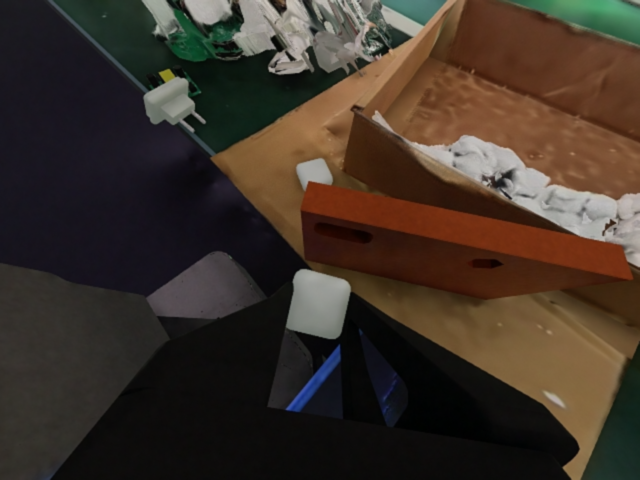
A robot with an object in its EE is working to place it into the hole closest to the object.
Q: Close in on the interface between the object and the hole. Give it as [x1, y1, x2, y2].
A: [250, 140, 450, 340]
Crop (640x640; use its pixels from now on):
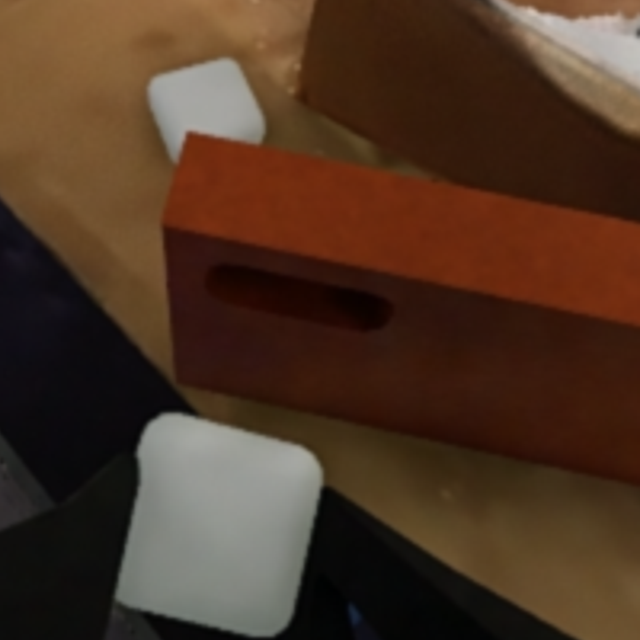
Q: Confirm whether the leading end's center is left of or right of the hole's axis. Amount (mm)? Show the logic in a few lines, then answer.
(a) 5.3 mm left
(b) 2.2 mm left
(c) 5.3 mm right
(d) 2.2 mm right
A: Leading end at (238, 429), hole at (297, 299)
Gap along the axis ≈ 23.6 mm
Pushed straight in, it lands at (265, 301)
Its miss has a component of 30.4 px left
Scale that way ≈ 5.74 px/mm
Offset = 30.4 / 5.74 = 5.3 mm
Final answer: a
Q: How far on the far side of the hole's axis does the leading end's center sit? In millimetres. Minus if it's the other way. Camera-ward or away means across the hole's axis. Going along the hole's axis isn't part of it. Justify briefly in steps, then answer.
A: Leading end at (238, 429), hole at (297, 299)
Gap along the axis ≈ 23.6 mm
Pushed straight in, it lands at (265, 301)
Its miss has a component of 8.1 px farther from the camera
Scale that way ≈ 2.37 px/mm
Offset = 8.1 / 2.37 = 3.4 mm
Final answer: 3.4
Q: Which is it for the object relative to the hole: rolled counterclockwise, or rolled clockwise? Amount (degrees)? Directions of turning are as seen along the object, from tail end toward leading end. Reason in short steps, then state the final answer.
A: Across its leading end, its midline runs from (160, 408) to (315, 450)
Matched to the hole, that would run from (160, 409) to (317, 450)
So it's rolled about 9° clockwise
Final answer: 9° clockwise
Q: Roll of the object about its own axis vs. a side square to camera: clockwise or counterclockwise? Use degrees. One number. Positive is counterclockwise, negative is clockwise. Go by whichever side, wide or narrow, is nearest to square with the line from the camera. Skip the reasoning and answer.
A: -10
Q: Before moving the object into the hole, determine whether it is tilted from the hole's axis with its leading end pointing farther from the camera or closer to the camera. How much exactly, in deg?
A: 11° closer
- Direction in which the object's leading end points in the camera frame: [0.25, -0.95, 0.19]
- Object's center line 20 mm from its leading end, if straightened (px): (212, 555)
